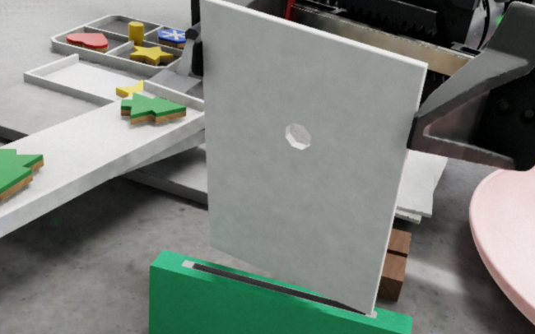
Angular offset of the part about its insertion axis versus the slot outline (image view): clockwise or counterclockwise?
clockwise
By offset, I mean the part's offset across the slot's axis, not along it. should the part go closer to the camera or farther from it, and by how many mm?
farther from the camera, 1.0 mm
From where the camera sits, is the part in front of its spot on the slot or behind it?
in front
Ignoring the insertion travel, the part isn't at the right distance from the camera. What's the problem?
It's too close to the camera.
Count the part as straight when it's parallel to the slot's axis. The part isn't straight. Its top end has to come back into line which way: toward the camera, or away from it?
away
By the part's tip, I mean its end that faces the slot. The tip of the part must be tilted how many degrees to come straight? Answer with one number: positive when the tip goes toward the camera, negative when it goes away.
+8°
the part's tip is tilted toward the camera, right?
no
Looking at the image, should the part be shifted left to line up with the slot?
Yes
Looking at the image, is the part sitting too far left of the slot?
No
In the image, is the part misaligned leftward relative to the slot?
No
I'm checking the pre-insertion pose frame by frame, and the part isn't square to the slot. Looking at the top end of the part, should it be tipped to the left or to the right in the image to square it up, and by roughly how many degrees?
To the right, about 3°
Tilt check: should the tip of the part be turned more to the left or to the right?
left
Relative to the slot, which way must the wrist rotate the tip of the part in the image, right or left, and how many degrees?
Left, 3 degrees
